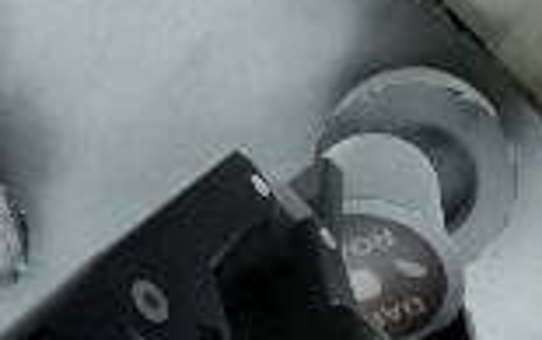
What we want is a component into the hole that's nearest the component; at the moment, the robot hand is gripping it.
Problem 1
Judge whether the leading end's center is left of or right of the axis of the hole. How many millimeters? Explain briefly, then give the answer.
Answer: Leading end at x=375, y=187, hole at x=412, y=185
Gap along the axis ≈ 5.8 mm
Pushed straight in, it lands at x=376, y=181
Its miss has a component of 36.6 px left
Scale that way ≈ 3.29 px/mm
Offset = 36.6 / 3.29 = 11.1 mm
Answer: 11.1 mm left

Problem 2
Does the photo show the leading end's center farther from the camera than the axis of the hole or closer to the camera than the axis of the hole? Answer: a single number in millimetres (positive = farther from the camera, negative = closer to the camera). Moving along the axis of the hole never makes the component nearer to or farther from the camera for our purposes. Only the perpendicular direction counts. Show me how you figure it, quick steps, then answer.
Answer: Leading end at x=375, y=187, hole at x=412, y=185
Gap along the axis ≈ 5.8 mm
Pushed straight in, it lands at x=376, y=181
Its miss has a component of 1.1 px closer to the camera
Scale that way ≈ 3.14 px/mm
Offset = 1.1 / 3.14 = 0.4 mm
Answer: -0.4

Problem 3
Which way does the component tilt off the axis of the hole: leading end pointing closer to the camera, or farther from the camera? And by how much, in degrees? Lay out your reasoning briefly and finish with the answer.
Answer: If it were straight, the component would be seen about 18° from end-on
It's seen about 33° from end-on
Its tail end leans 33 - 18 = 15° farther from the camera, so its leading end points closer to the camera
Answer: 15° closer
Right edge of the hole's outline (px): x=478, y=190
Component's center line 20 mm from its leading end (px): x=370, y=226
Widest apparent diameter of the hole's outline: 131 px
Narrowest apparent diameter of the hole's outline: 123 px
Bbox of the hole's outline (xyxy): [347, 121, 478, 245]
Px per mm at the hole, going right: 3.3
